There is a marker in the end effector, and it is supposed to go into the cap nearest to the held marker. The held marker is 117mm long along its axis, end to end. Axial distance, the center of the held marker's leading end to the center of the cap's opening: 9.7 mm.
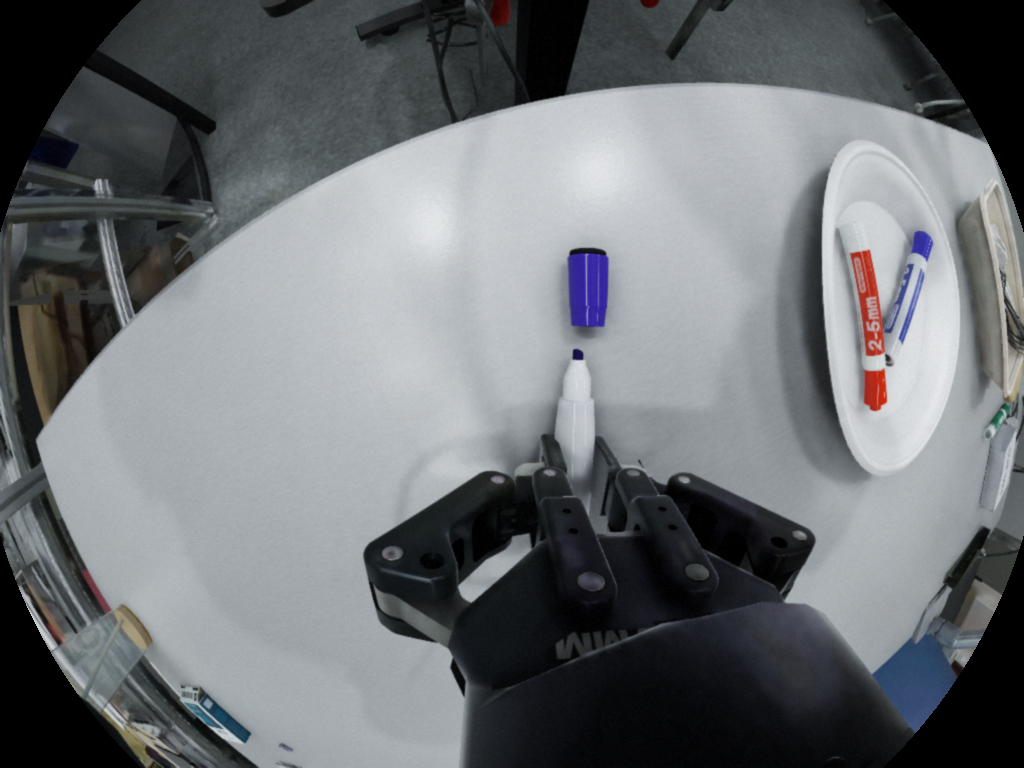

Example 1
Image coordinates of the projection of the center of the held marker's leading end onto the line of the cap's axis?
(587, 349)

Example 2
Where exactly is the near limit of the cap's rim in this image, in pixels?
(587, 326)

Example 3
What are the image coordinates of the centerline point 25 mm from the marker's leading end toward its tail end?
(575, 406)

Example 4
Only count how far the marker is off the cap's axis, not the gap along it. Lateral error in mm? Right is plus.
-4 mm

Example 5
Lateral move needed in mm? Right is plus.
4 mm

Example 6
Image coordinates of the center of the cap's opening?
(587, 326)

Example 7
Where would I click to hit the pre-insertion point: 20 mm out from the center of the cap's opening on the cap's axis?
(586, 373)

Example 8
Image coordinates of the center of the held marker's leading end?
(577, 348)

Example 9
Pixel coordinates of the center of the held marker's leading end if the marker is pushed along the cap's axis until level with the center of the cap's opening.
(577, 326)

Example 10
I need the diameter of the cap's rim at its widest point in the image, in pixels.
29

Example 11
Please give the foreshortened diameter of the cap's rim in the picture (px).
1
